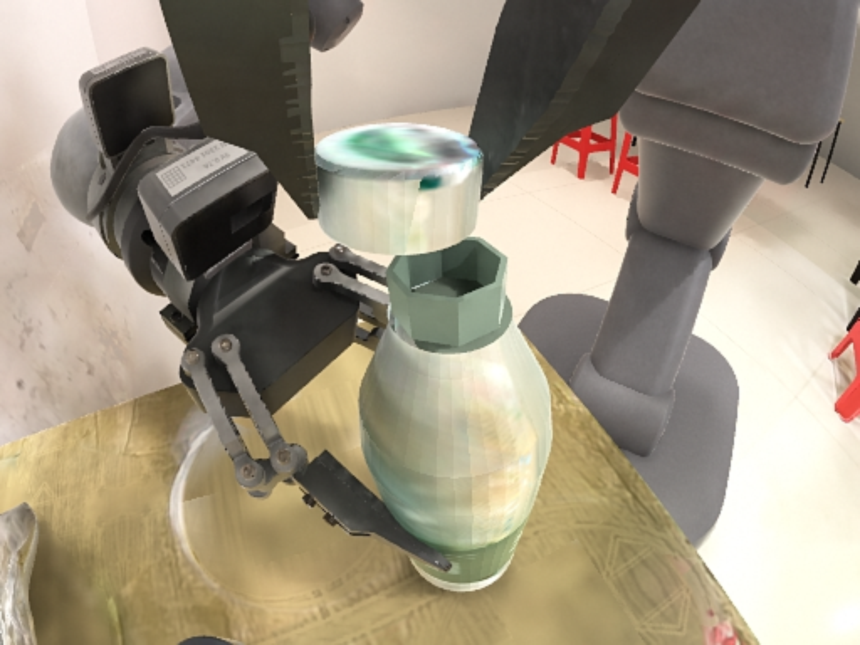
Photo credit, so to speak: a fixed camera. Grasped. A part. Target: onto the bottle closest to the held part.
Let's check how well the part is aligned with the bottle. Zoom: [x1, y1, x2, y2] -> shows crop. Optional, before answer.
[250, 0, 650, 400]
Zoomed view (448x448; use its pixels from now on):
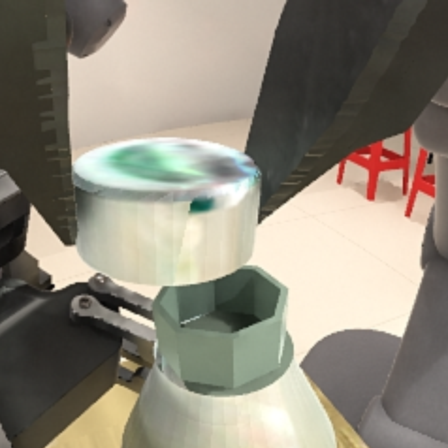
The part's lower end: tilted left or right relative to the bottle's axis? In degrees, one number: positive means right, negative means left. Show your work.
Lower end at (165, 240)
10 mm back along its center line: (165, 186)
If it were straight, that would be at (158, 186)
The difference has a component of 6.3 px right
At about 6.28 px/mm, that's 6.3 / 6.28 = 1.0 mm
Its top leans asin(1.0 / 10) = 6° that way, so its lower end points left
=> -6
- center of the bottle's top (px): (221, 295)
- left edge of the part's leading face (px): (76, 242)
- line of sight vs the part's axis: 63 degrees
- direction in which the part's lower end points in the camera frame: [-0.04, 0.74, 0.67]
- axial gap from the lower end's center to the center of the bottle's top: 11.2 mm
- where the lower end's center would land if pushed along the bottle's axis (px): (171, 294)
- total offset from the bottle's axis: 9.1 mm
